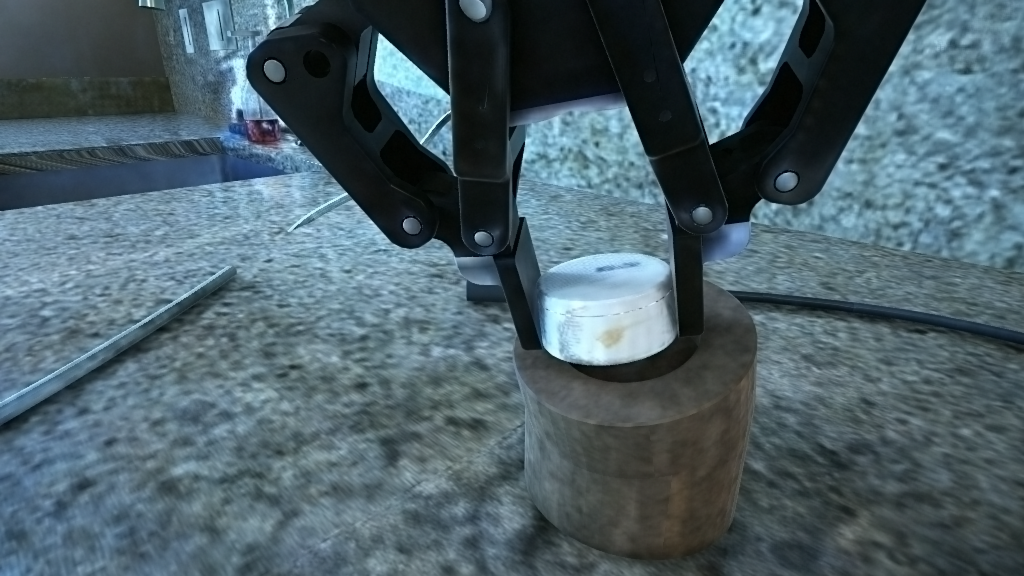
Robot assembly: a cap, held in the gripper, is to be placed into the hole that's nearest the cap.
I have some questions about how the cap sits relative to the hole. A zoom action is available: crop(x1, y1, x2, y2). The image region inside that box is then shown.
crop(450, 150, 800, 500)
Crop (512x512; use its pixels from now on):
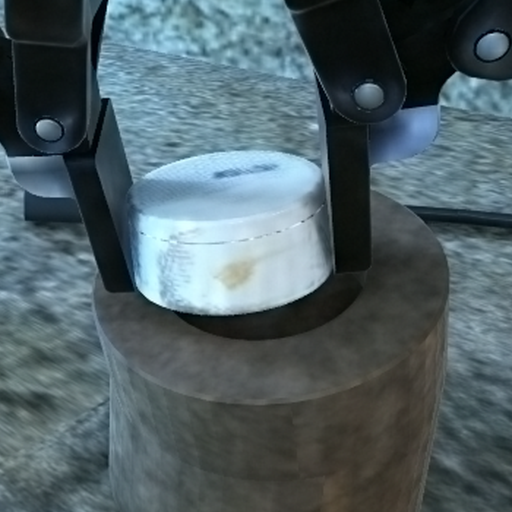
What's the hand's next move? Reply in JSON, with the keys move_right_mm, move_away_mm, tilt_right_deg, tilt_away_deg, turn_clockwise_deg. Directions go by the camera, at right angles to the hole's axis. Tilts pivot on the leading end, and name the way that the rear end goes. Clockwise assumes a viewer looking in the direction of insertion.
{"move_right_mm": 5.8, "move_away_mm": 4.3, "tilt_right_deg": -1, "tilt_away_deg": -13, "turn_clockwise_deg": 0}
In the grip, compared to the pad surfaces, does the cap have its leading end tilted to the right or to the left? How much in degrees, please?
0°
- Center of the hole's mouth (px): x=260, y=268
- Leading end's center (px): x=232, y=266
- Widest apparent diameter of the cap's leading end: 198 px
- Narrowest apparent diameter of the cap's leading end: 88 px
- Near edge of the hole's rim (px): x=272, y=339
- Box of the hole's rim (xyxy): [160, 208, 366, 340]
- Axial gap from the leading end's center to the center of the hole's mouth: 4.9 mm
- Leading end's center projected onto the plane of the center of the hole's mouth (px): x=234, y=284
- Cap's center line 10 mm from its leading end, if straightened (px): x=226, y=228
